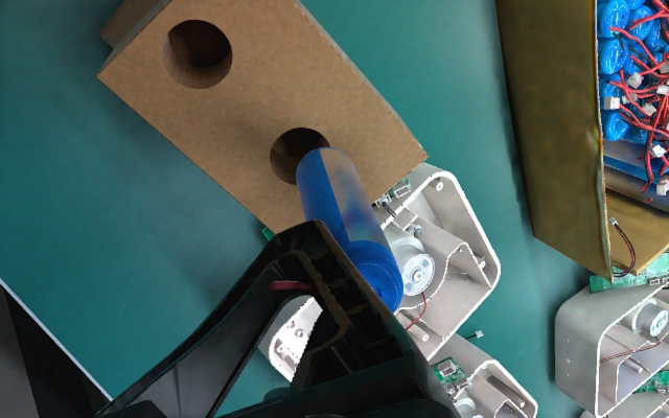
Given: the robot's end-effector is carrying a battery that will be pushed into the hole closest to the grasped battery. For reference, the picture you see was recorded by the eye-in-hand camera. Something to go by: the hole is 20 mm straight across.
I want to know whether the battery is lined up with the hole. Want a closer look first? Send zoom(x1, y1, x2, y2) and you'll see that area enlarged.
zoom(160, 110, 410, 360)
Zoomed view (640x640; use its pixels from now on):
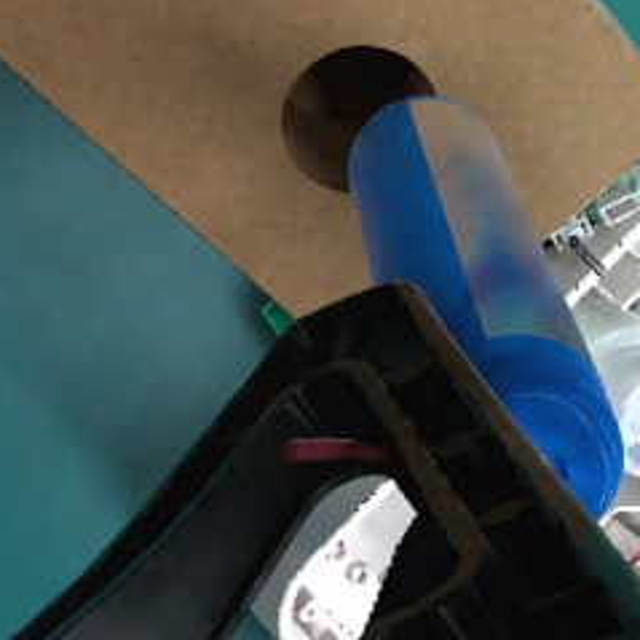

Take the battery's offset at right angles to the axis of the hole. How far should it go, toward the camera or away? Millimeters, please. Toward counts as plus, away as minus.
+3.5 mm

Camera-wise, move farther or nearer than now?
Nearer

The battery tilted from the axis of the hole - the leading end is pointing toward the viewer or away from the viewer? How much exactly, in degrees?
0 degrees

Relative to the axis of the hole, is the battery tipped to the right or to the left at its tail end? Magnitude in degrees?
0 degrees
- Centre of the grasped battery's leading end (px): (422, 162)
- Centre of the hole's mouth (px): (361, 121)
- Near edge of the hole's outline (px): (338, 49)
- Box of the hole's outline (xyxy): [280, 45, 440, 193]
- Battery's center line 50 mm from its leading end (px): (493, 383)
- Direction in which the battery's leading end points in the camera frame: [-0.15, -0.46, 0.88]
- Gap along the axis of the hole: 9.0 mm
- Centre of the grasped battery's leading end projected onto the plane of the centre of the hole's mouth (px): (412, 133)
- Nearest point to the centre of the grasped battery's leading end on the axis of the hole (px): (368, 151)
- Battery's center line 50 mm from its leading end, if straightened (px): (496, 386)
